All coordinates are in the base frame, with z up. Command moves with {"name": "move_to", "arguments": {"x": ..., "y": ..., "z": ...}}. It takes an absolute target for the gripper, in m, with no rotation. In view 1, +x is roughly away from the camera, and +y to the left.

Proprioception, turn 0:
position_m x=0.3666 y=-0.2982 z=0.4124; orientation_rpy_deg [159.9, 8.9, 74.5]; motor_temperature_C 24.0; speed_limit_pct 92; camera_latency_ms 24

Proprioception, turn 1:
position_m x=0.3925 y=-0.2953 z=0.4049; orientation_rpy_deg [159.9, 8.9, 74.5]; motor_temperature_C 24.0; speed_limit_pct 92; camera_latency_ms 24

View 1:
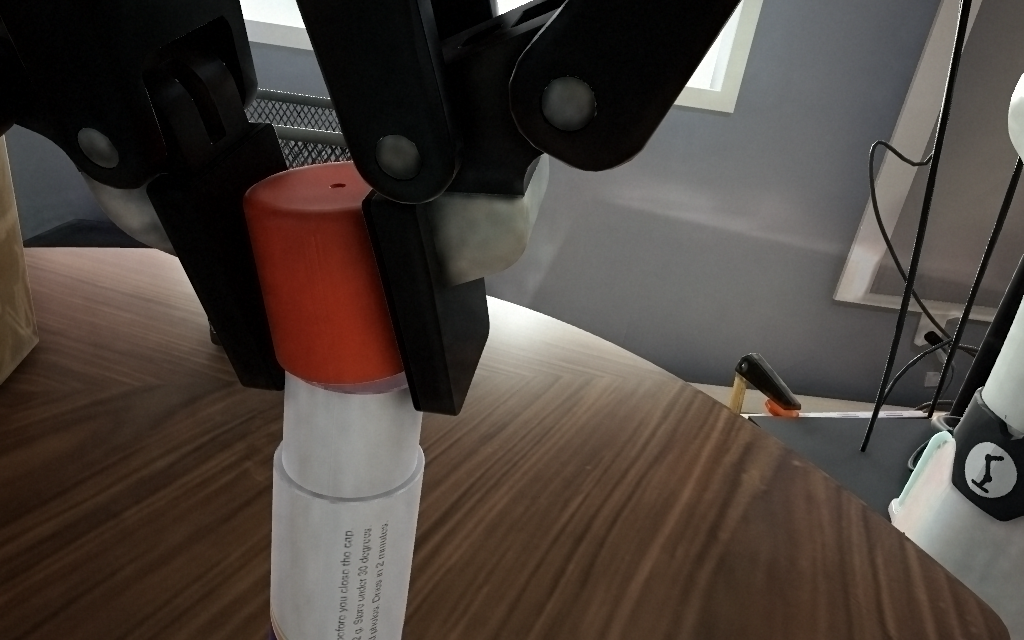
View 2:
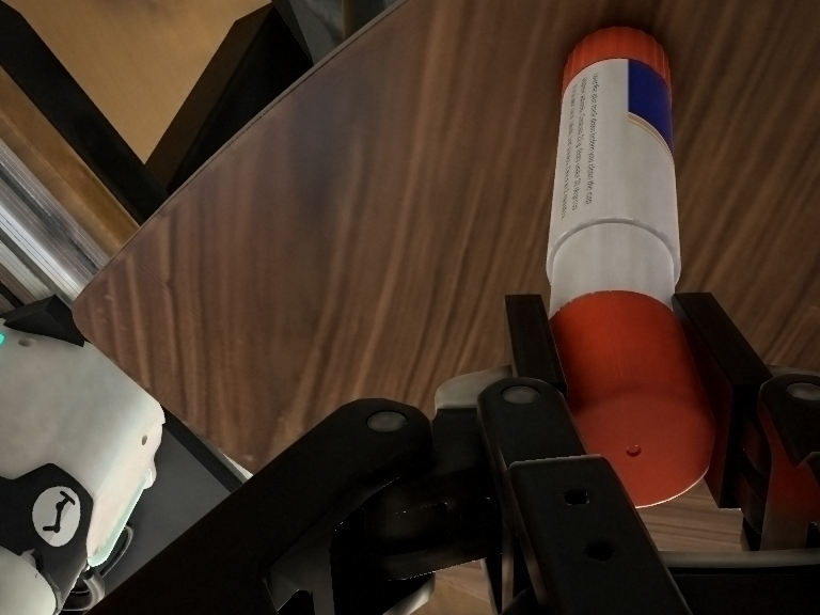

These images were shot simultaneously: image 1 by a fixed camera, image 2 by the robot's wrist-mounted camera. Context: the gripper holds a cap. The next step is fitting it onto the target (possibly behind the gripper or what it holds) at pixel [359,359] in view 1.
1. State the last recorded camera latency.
24 ms
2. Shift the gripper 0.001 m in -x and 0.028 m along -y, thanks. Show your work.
Now at x=0.3925 y=-0.2953 z=0.4049
Move by x=-0.0010 y=-0.0280 z=0.0000
x: 0.3925 - 0.0010 = 0.3915
y: -0.2953 - 0.0280 = -0.3233
z: 0.4049 + 0.0000 = 0.4049
Final answer: {"name": "move_to", "arguments": {"x": 0.3915, "y": -0.3233, "z": 0.4049}}
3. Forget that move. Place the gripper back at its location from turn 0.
{"name": "move_to", "arguments": {"x": 0.3666, "y": -0.2982, "z": 0.4124}}
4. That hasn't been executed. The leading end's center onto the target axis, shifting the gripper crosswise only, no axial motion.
{"name": "move_to", "arguments": {"x": 0.3928, "y": -0.2952, "z": 0.4049}}
